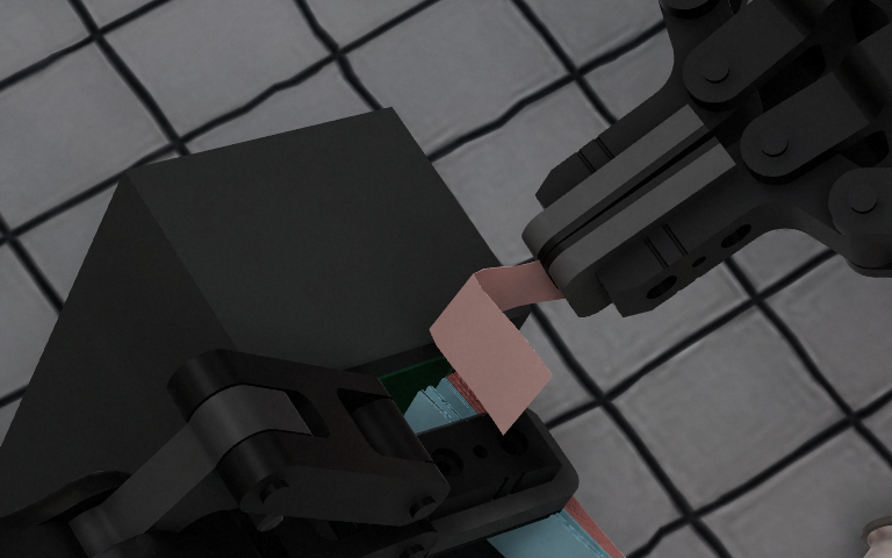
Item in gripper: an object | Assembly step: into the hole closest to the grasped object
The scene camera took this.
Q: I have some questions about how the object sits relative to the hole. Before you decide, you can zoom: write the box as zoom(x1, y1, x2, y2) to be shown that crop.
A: zoom(230, 168, 620, 558)
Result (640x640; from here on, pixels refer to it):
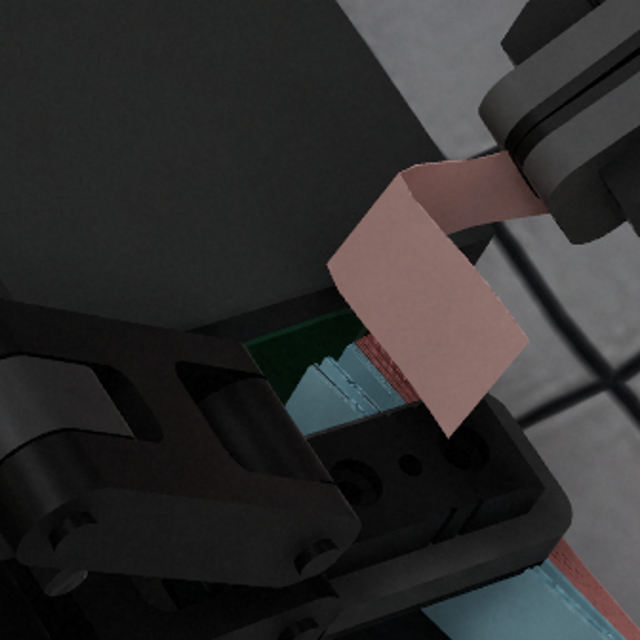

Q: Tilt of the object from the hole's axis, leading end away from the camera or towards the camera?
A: Towards

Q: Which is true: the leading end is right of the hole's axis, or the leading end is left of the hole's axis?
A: Right

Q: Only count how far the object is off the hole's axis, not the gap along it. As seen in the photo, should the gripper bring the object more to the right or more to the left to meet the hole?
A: It should bring it more to the left.

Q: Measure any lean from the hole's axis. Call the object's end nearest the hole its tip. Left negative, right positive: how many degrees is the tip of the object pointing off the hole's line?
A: -8.8°

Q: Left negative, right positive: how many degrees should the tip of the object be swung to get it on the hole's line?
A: 8.8°

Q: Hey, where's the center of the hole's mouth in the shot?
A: (271, 385)

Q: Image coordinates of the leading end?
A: (327, 381)

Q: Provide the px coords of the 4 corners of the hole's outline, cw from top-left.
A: (237, 347), (377, 303), (304, 421), (166, 466)

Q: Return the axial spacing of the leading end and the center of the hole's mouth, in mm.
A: 3 mm

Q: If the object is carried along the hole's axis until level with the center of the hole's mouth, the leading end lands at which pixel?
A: (314, 361)

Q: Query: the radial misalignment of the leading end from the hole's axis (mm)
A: 6 mm
